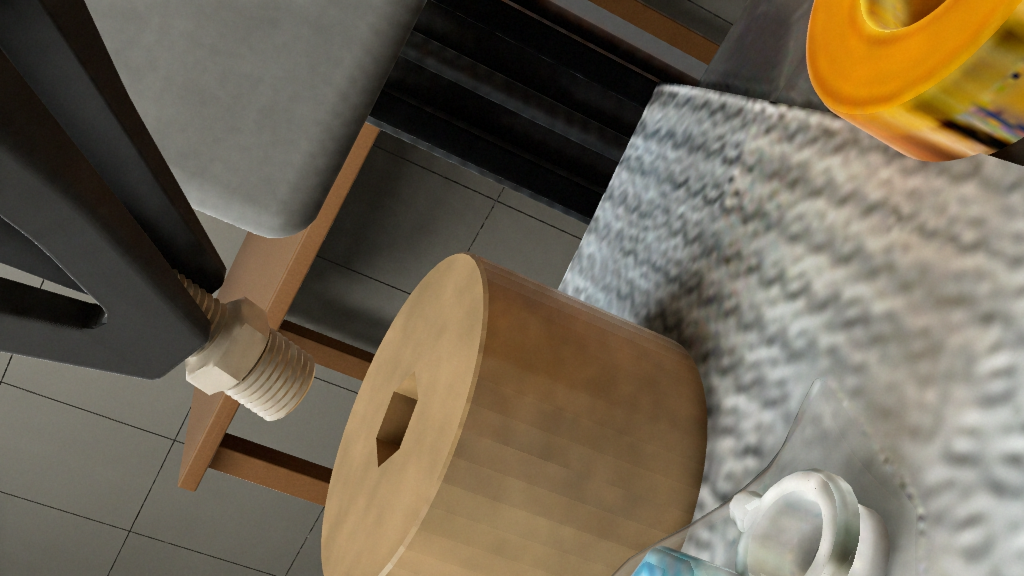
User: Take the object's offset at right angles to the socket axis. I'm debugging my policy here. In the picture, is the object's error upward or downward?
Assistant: Downward

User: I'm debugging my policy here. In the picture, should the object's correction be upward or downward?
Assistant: Upward

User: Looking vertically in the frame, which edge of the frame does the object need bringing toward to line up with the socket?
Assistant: The top edge

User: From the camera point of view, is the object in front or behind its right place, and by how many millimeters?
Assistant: Behind, 6.1 mm

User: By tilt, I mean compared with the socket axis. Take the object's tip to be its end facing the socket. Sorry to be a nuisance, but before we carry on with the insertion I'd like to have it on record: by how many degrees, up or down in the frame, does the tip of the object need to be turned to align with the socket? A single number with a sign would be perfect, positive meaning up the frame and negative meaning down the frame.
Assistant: +13°

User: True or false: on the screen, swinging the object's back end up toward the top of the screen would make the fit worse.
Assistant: True

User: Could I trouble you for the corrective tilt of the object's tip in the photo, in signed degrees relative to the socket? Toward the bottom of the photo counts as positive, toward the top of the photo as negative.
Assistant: -13°

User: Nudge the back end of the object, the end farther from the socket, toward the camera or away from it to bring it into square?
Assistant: Away from it

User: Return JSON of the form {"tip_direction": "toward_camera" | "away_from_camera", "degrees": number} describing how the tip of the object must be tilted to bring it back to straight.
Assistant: {"tip_direction": "toward_camera", "degrees": 14}

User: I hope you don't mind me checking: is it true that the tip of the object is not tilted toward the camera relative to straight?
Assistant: Yes
